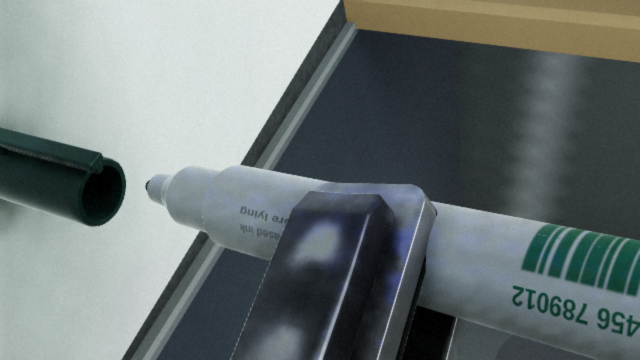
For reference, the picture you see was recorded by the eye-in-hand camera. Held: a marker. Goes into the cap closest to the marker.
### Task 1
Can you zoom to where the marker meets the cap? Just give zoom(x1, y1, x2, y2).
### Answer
zoom(20, 80, 280, 340)
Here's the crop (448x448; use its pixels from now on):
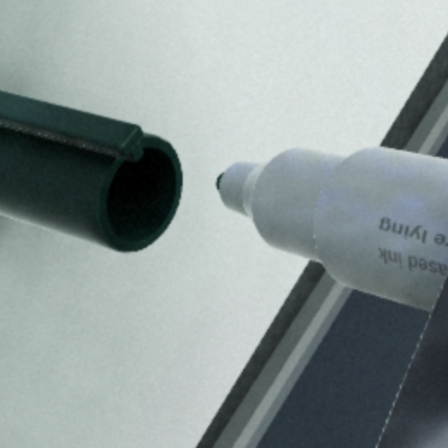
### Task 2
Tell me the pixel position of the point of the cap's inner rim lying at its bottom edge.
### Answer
(128, 241)
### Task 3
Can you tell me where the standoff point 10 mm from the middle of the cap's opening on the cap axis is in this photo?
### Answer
(197, 209)
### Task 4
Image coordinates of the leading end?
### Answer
(222, 181)
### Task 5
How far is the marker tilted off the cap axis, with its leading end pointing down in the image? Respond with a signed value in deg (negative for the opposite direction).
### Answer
0
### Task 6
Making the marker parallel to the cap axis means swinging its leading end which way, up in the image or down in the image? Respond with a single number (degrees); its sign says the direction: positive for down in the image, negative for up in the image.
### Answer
0
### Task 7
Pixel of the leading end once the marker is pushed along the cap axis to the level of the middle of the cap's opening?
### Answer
(148, 162)
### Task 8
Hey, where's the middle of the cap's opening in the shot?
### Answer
(142, 194)
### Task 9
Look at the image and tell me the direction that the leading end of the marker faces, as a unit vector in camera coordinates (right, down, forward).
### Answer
[-0.76, -0.14, 0.63]
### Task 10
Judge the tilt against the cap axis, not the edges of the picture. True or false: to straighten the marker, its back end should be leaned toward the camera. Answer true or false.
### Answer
false
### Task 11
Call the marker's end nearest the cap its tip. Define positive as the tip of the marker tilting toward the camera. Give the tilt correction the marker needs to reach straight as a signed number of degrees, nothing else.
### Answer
16
